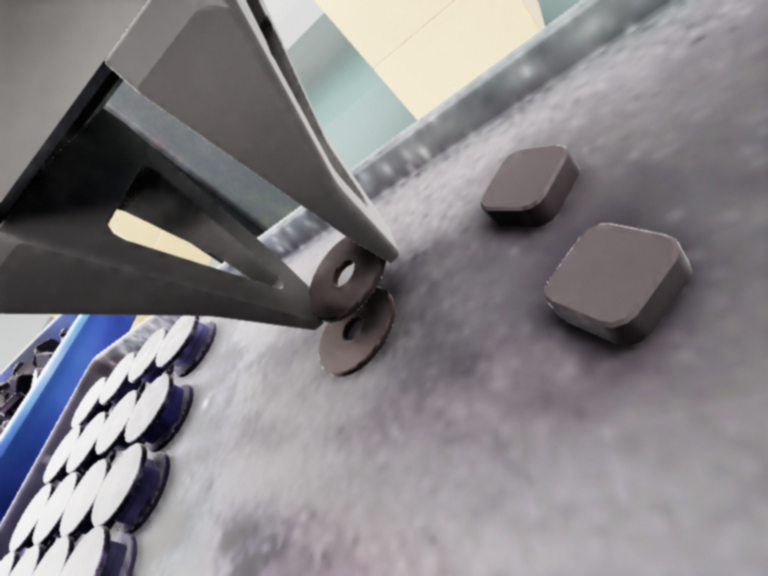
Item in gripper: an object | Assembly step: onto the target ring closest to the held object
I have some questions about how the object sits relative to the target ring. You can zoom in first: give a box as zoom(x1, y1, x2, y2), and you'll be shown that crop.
zoom(230, 160, 500, 430)
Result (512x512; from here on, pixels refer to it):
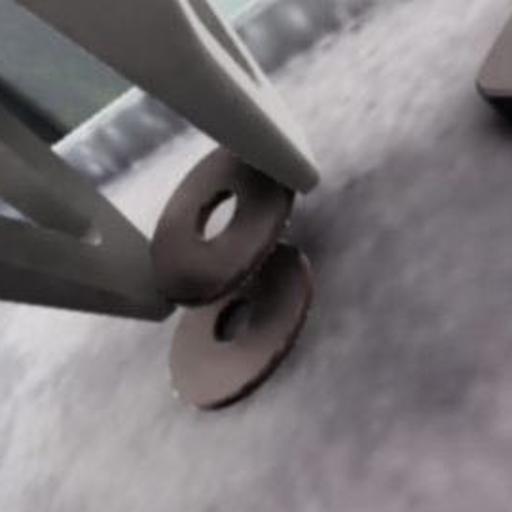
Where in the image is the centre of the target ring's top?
(232, 318)
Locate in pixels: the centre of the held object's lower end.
(224, 221)
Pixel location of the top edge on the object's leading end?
(279, 142)
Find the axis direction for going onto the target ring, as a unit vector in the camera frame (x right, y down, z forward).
[0.66, 0.53, 0.54]
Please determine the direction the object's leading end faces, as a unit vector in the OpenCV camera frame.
[0.64, 0.47, 0.60]
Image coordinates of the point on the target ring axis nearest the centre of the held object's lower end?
(186, 286)
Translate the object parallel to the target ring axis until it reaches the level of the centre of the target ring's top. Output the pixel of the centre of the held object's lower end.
(268, 256)
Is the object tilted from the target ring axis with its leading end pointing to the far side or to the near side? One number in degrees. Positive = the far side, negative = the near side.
+5
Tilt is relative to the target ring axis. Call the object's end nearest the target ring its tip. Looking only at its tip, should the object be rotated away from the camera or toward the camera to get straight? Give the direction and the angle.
Toward the camera, 5°
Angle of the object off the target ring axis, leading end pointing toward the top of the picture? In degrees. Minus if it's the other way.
+3
